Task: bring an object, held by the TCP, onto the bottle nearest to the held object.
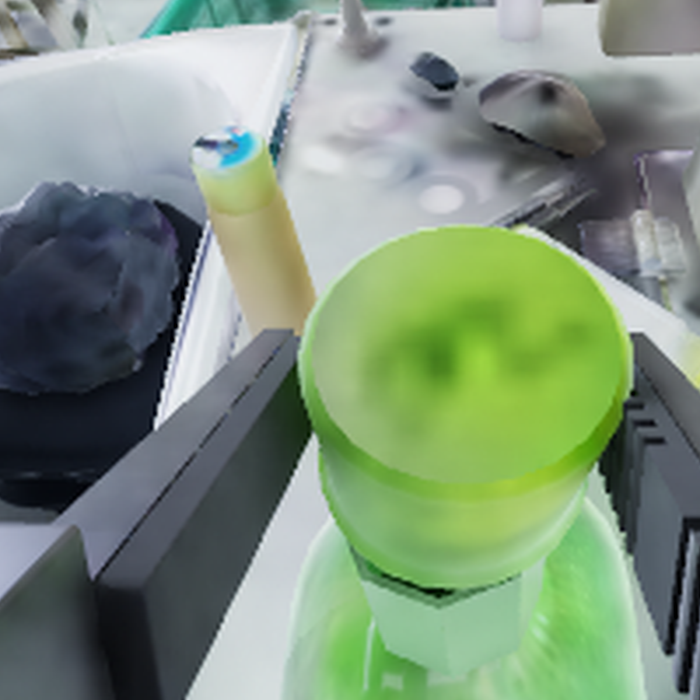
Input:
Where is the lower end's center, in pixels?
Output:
(454, 459)
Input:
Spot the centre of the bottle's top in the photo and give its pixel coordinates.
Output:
(442, 506)
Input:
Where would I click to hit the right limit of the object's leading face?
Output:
(585, 445)
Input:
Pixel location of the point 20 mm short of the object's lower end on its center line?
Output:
(451, 389)
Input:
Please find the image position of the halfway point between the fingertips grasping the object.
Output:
(454, 379)
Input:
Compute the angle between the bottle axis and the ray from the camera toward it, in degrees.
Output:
29
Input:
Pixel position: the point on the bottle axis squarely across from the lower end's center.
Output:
(438, 478)
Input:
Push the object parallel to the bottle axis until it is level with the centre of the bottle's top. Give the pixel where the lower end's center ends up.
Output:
(456, 488)
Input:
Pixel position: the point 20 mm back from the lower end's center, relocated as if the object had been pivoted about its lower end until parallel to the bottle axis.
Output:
(445, 367)
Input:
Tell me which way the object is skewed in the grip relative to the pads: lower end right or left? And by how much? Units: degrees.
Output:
0°
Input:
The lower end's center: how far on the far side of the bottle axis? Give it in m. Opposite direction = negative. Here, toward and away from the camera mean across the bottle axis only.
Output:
0.003
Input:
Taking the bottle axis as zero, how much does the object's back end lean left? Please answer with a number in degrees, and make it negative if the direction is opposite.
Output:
-1
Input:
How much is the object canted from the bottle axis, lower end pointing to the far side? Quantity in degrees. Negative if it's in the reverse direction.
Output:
9
